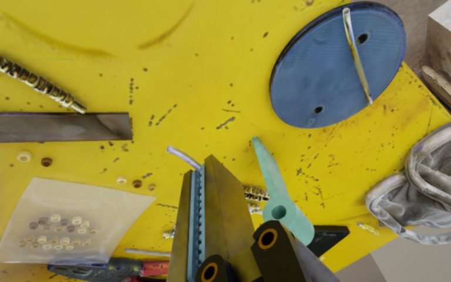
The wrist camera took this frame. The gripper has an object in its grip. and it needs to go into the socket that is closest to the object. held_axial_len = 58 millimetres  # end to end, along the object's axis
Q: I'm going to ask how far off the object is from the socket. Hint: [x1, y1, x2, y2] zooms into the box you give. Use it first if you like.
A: [220, 170, 320, 270]
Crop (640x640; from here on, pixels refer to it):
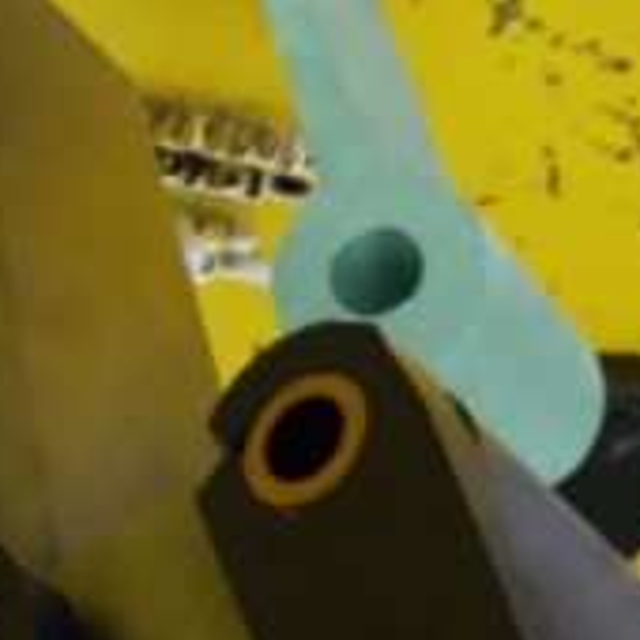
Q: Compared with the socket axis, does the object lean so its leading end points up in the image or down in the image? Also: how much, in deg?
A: Unclear from this view: probably between 7.0° up and 31.0° down. A closer look or another angle would help.
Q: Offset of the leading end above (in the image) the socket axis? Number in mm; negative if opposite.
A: -6.9
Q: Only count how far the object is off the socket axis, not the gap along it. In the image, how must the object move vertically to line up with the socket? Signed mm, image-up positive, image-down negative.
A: +6.9 mm
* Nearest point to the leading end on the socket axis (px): x=273, y=170
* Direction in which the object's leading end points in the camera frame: [0.67, 0.61, 0.43]
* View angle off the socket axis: 27.5°
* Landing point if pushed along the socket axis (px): x=307, y=356
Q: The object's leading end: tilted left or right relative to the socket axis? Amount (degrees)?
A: Unclear from this view: probably between 8.0° right and 47.0° right. I'd look again from closer, or from another side.
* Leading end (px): x=197, y=264
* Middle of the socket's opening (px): x=376, y=271
